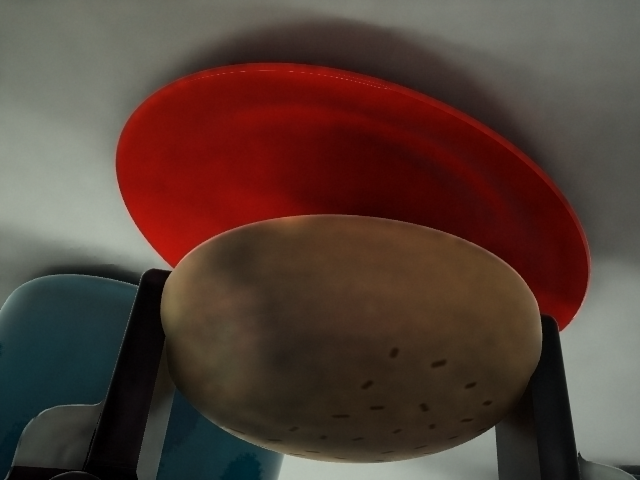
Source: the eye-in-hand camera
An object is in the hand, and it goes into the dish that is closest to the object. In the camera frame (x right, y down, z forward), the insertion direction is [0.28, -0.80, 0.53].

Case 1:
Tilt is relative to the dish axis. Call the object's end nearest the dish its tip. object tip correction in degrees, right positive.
12
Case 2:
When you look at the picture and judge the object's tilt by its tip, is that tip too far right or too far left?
The tip is too far left.
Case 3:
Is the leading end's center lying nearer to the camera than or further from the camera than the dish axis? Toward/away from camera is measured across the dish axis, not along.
Nearer
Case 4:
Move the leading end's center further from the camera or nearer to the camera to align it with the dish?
Further
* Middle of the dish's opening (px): (334, 246)
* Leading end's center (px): (350, 311)
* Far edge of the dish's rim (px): (310, 331)
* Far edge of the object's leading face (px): (326, 379)
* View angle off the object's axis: 62°
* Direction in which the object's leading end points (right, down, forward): [0.07, -0.83, 0.55]
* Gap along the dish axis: 17.6 mm
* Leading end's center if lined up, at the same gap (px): (310, 318)
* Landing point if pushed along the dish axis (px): (373, 235)
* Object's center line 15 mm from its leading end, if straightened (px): (328, 383)
